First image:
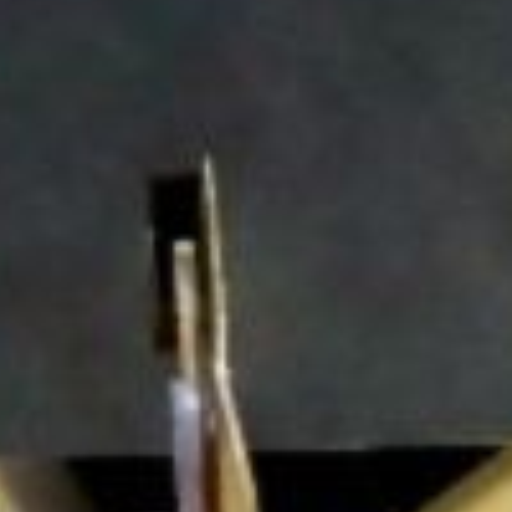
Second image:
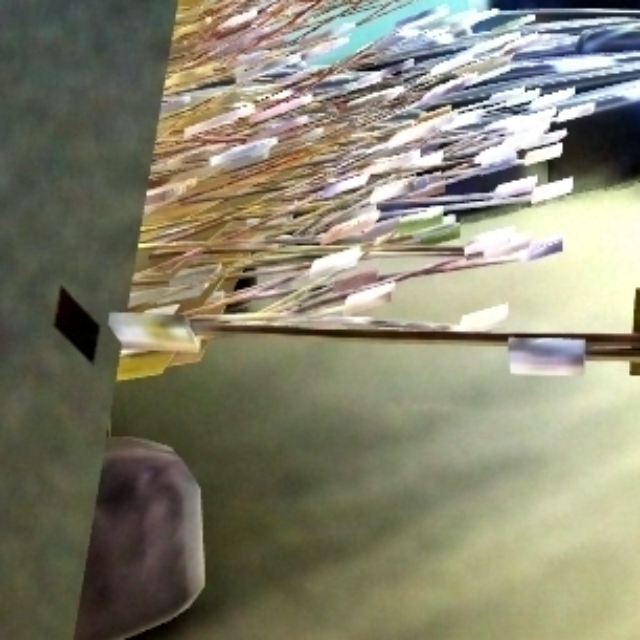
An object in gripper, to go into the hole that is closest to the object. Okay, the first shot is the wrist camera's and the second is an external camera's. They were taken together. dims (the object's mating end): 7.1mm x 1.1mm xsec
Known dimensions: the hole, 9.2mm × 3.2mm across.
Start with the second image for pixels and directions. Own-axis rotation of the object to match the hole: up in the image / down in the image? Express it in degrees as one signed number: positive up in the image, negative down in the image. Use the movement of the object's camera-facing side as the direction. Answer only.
2
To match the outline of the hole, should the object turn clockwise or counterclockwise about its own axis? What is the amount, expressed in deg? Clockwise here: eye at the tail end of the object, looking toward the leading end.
clockwise, 2°
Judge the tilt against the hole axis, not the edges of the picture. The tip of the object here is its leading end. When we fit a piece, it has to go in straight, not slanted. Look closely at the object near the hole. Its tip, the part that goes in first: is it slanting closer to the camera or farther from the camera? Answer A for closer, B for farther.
A
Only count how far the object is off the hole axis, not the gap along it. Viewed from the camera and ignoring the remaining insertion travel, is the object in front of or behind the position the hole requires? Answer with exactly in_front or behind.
behind
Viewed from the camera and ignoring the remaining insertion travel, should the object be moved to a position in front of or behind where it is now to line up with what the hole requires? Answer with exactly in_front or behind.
in_front
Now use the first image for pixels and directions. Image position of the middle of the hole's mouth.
[180, 264]
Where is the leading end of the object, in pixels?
[186, 303]
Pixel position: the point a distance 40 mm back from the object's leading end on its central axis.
[200, 474]
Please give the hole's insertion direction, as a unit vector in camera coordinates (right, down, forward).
[-0.04, -0.29, 0.96]
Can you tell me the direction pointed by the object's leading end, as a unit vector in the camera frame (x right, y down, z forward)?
[-0.04, -0.37, 0.93]
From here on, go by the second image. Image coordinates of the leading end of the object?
[117, 331]
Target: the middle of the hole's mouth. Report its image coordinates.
[77, 325]
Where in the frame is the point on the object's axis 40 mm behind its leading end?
[603, 349]
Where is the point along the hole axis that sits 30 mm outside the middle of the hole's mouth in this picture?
[440, 330]
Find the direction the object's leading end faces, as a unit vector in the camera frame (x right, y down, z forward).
[-1.00, -0.03, 0.05]
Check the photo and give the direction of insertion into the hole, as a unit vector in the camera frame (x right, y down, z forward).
[-0.99, 0.01, 0.12]
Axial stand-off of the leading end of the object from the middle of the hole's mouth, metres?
0.003 m
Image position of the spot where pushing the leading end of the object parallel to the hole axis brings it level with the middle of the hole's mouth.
[86, 330]
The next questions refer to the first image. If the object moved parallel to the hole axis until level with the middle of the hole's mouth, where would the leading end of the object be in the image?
[186, 299]
